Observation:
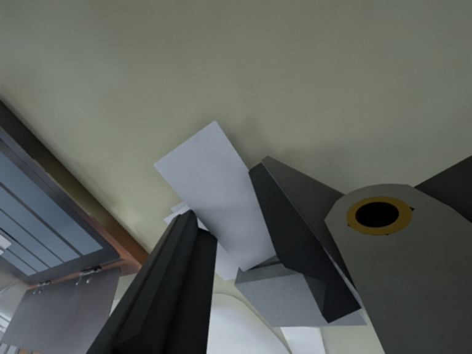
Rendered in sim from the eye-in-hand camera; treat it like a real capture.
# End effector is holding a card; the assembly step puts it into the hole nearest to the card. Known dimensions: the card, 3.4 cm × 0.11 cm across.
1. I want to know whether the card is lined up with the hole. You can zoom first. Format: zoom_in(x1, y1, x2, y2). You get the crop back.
zoom_in(90, 120, 320, 350)
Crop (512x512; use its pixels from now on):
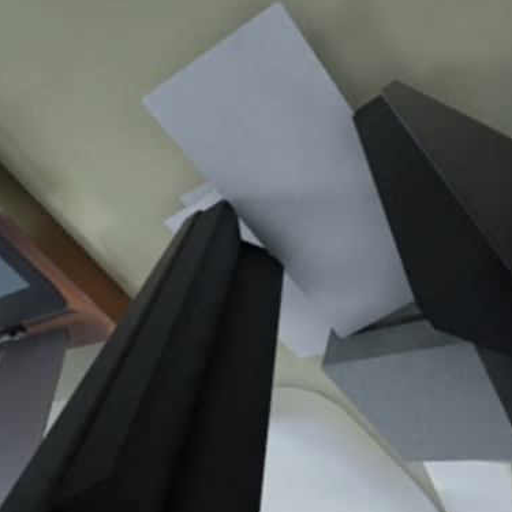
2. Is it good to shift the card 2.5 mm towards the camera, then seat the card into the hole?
Not yet. Twist the card 19° clockwise, as seen from its rear end. Then make that move, and slide it straight in.
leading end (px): (399, 306)
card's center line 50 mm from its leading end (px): (280, 148)
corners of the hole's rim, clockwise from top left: (350, 328), (479, 300), (479, 308), (349, 335)
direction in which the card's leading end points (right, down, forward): [0.55, 0.79, 0.27]
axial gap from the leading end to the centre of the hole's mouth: 2.5 mm
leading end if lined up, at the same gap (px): (404, 312)
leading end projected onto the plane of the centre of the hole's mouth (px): (404, 313)
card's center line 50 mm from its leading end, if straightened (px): (278, 149)
